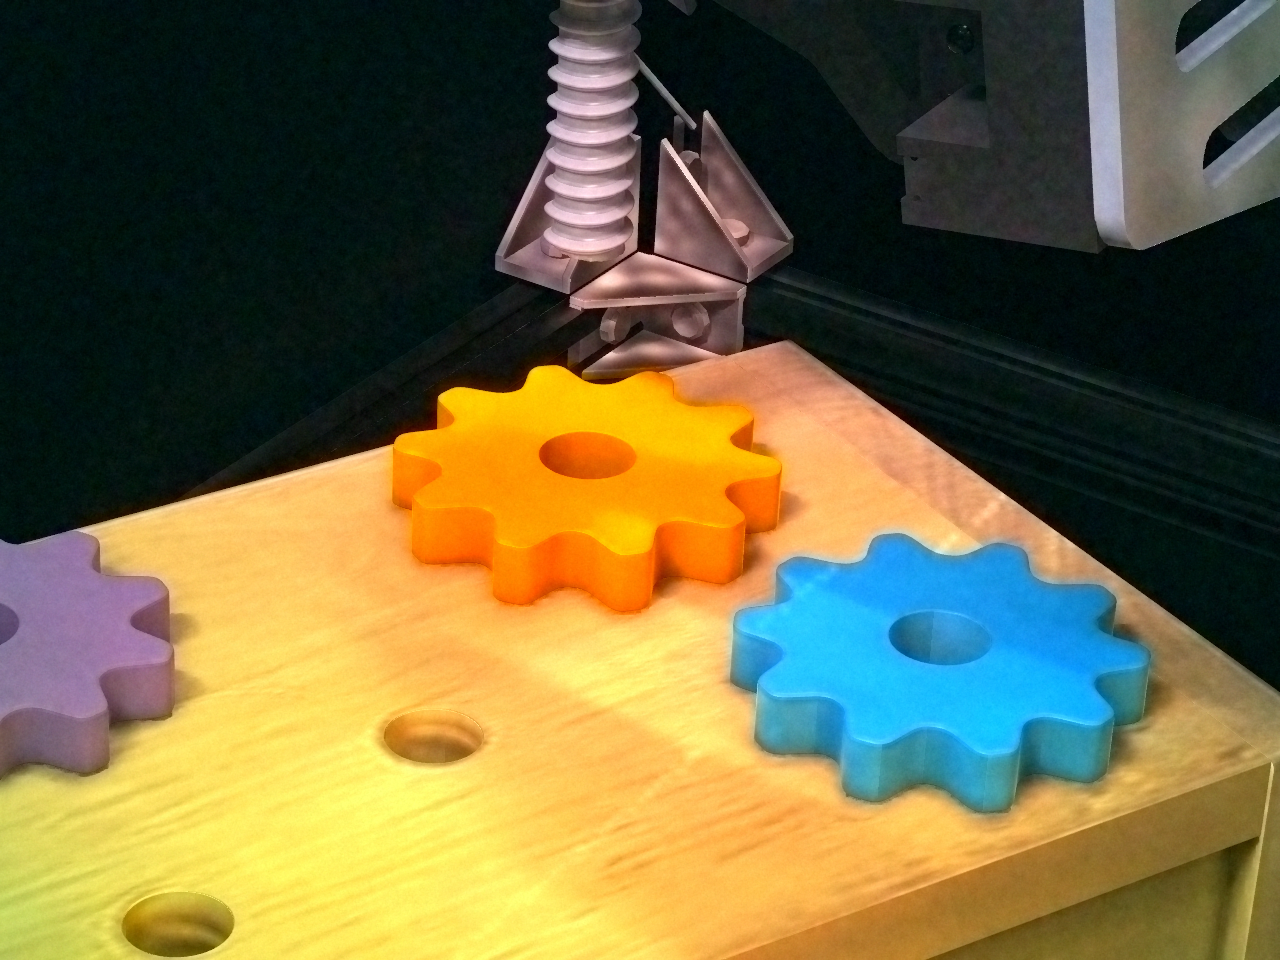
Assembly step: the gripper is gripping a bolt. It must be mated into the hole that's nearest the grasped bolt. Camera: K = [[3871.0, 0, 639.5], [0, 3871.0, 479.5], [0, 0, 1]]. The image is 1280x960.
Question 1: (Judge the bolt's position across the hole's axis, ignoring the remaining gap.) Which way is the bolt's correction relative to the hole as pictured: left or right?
Right
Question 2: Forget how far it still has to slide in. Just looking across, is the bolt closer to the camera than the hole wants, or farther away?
farther away
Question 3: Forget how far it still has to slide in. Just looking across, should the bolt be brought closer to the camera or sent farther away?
closer
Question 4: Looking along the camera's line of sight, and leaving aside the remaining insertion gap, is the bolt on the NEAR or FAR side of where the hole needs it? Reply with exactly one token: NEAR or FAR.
FAR
